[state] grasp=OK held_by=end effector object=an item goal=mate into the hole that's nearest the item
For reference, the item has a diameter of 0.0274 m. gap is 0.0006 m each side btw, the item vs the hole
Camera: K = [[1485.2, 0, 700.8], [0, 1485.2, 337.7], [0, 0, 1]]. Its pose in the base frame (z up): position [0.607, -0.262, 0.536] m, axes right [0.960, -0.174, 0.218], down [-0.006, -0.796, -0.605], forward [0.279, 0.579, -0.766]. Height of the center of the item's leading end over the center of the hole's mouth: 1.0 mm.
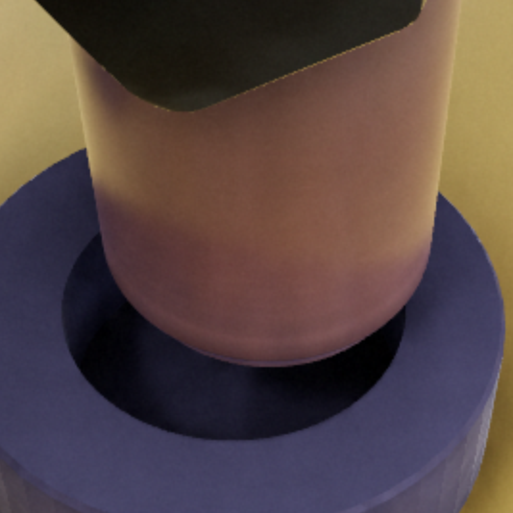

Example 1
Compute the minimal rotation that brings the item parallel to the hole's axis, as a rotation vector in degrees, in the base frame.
[-4, 0, 0]

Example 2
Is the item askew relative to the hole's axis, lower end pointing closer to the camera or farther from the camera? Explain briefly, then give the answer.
If it were straight, the item would be seen about 40° from end-on
It's seen about 37° from end-on
Its back end leans 40 - 37 = 3° closer to the camera, so its lower end points farther from the camera
=> farther

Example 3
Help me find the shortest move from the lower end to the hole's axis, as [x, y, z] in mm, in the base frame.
[-2.8, -4.7, 0.0]

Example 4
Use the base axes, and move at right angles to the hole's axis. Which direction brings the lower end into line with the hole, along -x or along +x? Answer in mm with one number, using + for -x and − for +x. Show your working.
Move right ≈ -2.8 mm, along [1.00, 0.01, 0.00]
Move farther from the camera ≈ -4.7 mm, along [-0.01, 1.00, 0.00]
x: -2.8 × 1.0 + -4.7 × -0.01 = -2.8 mm
=> +2.8

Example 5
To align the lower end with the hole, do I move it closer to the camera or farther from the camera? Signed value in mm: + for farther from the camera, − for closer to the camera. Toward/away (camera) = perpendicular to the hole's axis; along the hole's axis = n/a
-4.7
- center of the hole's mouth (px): (239, 303)
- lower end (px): (271, 255)
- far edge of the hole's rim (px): (237, 182)
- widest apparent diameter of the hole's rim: 344 px
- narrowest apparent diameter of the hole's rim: 257 px
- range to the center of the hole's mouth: 13.6 cm
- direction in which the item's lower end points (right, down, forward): [-0.22, 0.55, 0.80]
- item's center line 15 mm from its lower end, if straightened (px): (271, 135)
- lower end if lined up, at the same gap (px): (238, 296)
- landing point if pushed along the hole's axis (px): (271, 262)
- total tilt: 4 degrees
